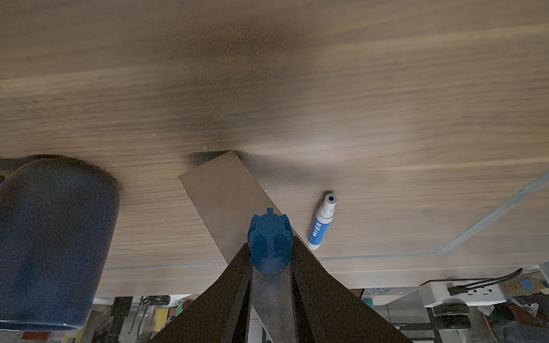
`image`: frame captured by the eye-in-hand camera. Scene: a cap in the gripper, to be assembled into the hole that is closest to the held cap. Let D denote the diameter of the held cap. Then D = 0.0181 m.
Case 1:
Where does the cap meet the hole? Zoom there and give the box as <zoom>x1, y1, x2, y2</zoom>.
<zoom>210, 210, 340, 340</zoom>
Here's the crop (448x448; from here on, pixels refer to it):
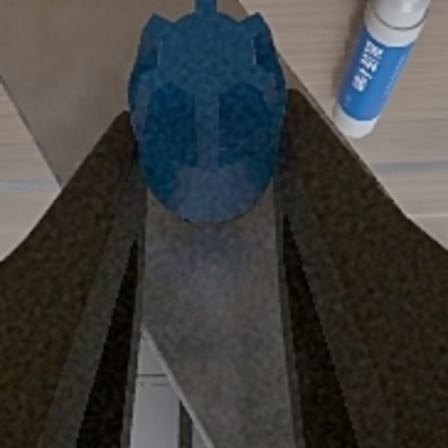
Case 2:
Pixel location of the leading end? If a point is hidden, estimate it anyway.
(208, 153)
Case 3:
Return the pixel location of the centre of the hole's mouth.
(209, 161)
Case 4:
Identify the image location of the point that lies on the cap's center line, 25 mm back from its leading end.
(206, 66)
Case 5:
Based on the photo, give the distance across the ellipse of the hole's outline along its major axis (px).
125 px
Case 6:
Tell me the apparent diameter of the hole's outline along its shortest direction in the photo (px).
123 px
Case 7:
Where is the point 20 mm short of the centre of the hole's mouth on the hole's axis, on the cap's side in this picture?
(209, 118)
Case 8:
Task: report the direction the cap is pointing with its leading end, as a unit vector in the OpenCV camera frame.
[-0.01, 0.64, 0.77]
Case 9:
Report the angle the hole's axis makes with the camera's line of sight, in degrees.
16°
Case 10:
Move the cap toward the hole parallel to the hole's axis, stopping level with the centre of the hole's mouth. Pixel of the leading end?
(208, 201)
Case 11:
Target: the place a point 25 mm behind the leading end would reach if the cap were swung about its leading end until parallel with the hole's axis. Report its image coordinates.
(208, 82)
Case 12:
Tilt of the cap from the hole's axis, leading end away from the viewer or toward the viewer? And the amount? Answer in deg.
toward, 4°
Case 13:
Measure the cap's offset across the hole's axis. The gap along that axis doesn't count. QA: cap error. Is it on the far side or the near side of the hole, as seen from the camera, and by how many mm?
Near side, 6.2 mm
